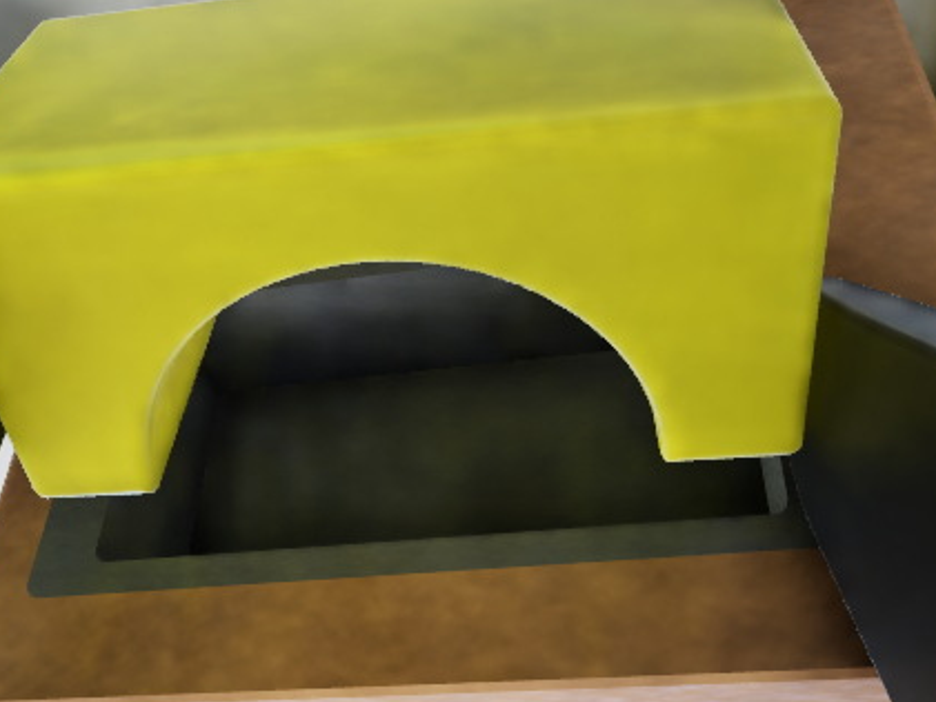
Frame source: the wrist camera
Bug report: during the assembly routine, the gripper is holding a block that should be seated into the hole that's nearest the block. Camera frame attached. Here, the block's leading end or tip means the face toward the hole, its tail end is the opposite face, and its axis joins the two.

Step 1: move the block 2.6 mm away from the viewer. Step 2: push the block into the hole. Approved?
Not yet. Swing the block's tail end 10 degrees to the left and 11 degrees toward the viewer, pivoting on its leading end. Turn it 2 degrees clockwise, as seen from its tail end. Then make that move, and push it straight in.
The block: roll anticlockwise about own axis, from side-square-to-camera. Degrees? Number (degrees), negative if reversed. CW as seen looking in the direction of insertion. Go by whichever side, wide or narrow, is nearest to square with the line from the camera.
-9
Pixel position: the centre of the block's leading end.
(413, 363)
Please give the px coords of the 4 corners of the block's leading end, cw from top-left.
(129, 290), (730, 243), (808, 465), (36, 506)
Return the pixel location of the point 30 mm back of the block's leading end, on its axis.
(361, 50)
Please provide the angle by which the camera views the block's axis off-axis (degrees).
50 degrees
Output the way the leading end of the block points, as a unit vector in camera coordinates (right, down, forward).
[0.13, 0.80, 0.58]
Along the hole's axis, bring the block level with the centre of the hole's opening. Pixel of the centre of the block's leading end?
(433, 411)
